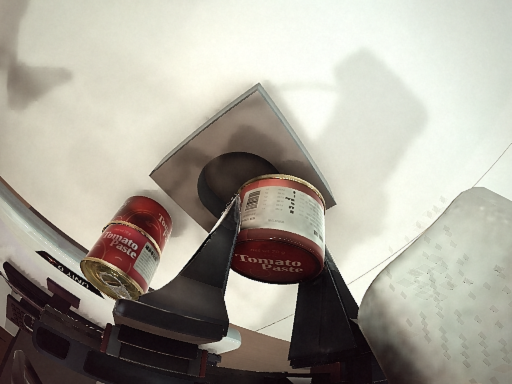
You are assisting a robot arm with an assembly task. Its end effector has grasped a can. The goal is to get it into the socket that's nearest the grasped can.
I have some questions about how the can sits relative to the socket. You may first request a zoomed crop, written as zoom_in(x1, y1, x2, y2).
zoom_in(130, 60, 390, 320)
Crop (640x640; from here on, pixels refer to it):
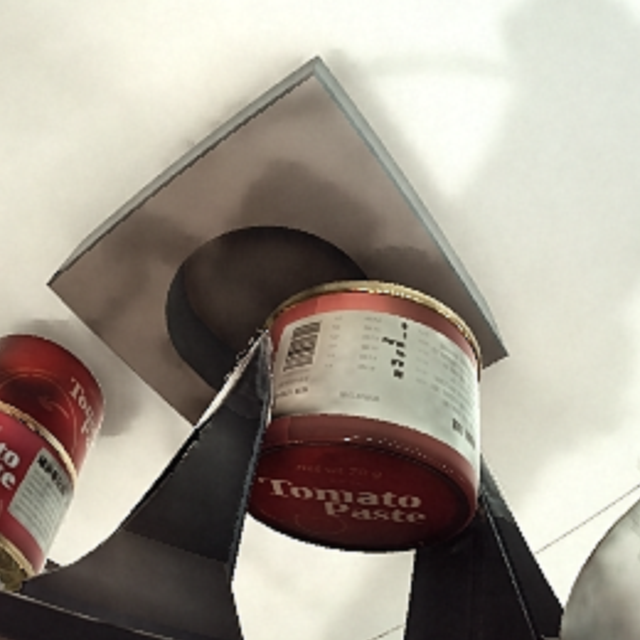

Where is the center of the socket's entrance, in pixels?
(271, 326)

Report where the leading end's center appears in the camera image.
(368, 363)

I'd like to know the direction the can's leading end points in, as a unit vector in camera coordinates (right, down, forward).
[0.17, -0.71, 0.68]

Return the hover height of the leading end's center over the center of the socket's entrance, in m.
0.0098 m

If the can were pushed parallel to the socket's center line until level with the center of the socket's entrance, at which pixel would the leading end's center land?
(367, 340)

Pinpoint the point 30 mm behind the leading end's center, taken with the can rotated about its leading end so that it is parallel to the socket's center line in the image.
(375, 452)

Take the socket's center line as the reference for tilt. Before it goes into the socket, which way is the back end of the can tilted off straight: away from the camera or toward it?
The back end is tilted 13° away from the camera.

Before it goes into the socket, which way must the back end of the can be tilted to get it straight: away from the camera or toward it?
The back end must be tilted 13° toward the camera.

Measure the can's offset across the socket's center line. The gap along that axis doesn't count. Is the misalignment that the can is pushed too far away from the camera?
Yes

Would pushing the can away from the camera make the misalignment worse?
Yes

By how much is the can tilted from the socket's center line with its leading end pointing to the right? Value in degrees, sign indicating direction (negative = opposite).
8

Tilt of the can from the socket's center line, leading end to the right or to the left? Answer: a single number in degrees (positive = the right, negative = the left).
8

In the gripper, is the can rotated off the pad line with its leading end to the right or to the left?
right

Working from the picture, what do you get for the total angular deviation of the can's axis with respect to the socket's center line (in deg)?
15°

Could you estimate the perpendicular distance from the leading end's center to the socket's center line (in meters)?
0.0248 m
